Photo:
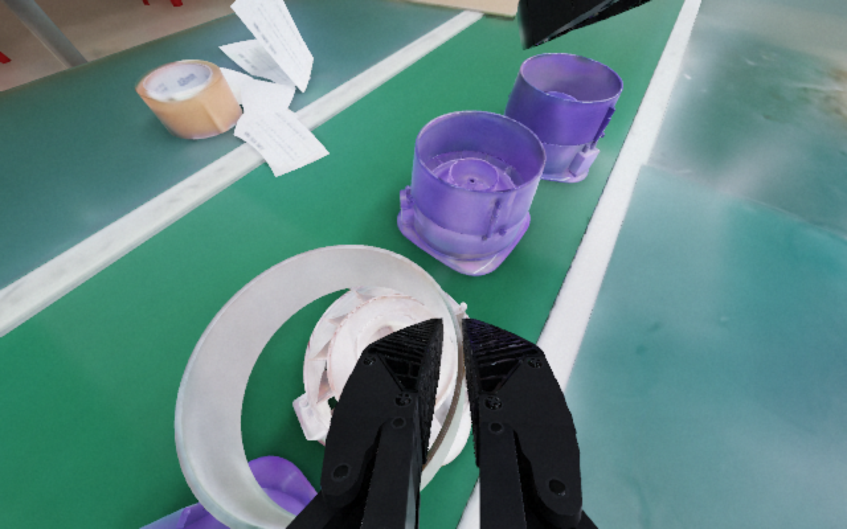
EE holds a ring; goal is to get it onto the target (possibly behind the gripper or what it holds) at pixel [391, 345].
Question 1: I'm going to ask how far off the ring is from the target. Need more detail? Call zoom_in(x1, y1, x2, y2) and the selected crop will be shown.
zoom_in(200, 189, 540, 529)
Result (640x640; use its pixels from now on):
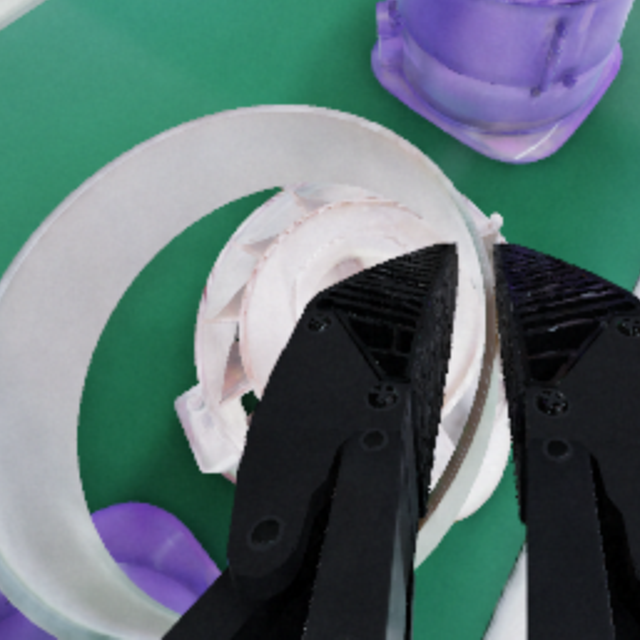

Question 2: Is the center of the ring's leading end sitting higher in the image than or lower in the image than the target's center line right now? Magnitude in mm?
lower, 23.0 mm

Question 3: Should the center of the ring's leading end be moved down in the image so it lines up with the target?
no

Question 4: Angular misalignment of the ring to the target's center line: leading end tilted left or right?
right

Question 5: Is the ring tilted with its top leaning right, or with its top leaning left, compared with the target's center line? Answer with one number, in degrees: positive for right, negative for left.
-3.8

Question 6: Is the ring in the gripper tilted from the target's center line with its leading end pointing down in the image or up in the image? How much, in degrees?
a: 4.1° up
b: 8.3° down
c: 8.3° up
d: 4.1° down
d

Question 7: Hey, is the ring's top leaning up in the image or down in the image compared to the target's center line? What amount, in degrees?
up, 4.1°

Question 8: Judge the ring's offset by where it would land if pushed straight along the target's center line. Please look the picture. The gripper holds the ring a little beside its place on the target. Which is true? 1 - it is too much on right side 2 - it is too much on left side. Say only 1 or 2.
2

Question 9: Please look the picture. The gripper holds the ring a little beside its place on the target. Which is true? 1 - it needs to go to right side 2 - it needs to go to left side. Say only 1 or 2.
1

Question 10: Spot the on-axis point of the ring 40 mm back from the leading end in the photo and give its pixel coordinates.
(248, 315)

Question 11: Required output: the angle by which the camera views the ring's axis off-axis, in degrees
20.3°

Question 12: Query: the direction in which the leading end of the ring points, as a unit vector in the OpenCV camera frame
[0.04, 0.58, 0.81]

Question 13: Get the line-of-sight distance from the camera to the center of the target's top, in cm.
19.4 cm

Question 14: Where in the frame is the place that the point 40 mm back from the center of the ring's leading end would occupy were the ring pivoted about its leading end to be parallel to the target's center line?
(257, 327)

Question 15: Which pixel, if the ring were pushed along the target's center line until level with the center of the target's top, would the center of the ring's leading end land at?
(298, 364)
